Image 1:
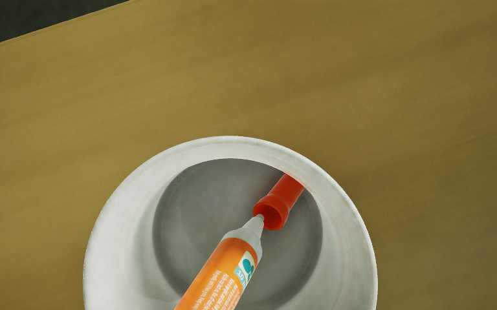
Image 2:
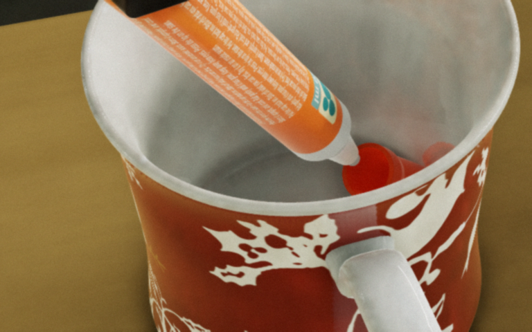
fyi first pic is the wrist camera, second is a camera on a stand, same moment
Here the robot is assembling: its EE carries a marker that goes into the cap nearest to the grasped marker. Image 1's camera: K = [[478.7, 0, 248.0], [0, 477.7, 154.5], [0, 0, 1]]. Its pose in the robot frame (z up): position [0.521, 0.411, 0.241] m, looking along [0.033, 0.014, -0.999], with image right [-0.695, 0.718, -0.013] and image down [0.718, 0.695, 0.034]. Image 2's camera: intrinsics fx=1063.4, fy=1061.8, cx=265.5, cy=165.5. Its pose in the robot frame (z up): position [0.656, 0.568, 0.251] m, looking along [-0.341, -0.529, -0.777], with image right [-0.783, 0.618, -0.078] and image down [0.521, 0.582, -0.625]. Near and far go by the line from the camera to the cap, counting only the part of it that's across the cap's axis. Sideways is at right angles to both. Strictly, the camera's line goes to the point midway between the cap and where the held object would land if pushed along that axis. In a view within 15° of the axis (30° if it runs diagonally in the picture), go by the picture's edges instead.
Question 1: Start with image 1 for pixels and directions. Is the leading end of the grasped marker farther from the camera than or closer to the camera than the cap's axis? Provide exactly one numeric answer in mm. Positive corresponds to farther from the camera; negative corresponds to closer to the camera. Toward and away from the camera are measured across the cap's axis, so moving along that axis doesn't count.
-1
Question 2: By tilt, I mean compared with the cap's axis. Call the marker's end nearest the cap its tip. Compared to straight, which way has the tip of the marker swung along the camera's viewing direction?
Away from the camera
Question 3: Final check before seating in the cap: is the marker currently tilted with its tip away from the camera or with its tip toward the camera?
It is tilted with its tip 12° away from the camera.
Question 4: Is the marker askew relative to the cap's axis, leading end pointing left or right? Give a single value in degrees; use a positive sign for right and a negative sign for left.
-3
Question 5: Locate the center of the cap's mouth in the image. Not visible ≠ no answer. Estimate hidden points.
[268, 216]
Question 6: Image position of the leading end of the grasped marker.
[260, 216]
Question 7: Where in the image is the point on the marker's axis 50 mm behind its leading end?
[217, 289]
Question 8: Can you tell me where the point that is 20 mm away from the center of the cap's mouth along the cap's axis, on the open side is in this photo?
[247, 245]
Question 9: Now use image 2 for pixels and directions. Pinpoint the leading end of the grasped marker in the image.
[354, 160]
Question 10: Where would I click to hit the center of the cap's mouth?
[367, 171]
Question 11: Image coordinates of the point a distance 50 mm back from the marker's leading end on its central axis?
[275, 89]
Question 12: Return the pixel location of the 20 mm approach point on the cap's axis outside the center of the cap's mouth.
[327, 160]
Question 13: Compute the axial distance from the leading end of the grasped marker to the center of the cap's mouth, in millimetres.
4 mm
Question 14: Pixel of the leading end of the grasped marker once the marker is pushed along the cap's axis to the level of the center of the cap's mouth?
[362, 162]
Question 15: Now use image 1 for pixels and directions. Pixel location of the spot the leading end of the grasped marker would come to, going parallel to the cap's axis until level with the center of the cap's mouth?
[264, 211]
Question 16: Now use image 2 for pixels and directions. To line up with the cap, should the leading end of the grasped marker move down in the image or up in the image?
Down
